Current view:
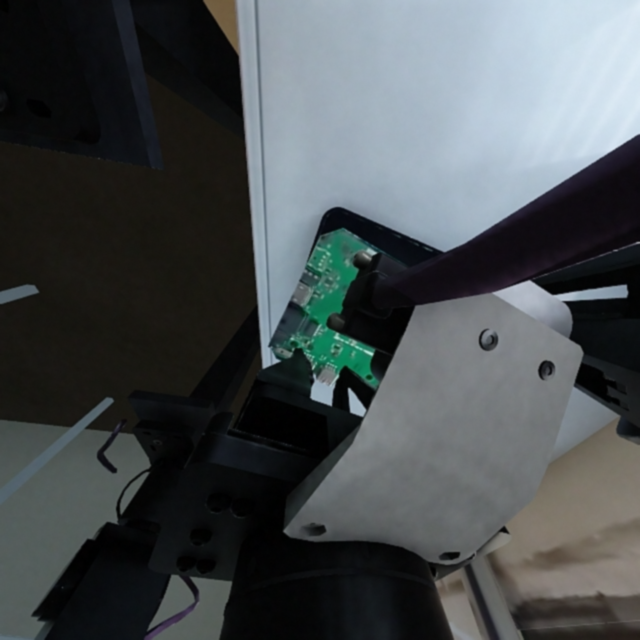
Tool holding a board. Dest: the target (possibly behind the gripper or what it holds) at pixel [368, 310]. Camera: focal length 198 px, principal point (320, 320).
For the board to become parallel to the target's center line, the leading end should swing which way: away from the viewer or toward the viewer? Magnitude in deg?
6 degrees toward
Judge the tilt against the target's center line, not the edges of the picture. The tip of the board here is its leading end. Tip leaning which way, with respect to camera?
Away from the camera.
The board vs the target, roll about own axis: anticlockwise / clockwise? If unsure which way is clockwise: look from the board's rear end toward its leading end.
Clockwise
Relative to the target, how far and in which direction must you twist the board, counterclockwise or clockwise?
Twist it 7° counterclockwise.
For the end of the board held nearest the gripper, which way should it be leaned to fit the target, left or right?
left
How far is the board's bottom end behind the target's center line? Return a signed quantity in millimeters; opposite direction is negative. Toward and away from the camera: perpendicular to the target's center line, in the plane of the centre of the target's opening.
4.4
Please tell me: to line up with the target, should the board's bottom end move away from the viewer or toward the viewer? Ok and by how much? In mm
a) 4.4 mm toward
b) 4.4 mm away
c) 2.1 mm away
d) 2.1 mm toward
a
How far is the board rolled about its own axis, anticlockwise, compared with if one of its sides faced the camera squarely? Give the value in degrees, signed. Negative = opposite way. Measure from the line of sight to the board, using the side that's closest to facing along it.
36
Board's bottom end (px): (356, 325)
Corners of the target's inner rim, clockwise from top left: (328, 204), (480, 270), (393, 376), (282, 340)
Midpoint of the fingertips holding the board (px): (319, 363)
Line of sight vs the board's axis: 28 degrees
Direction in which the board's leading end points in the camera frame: [-0.03, -0.39, 0.92]
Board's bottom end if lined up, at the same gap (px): (370, 317)
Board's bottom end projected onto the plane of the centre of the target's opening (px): (355, 318)
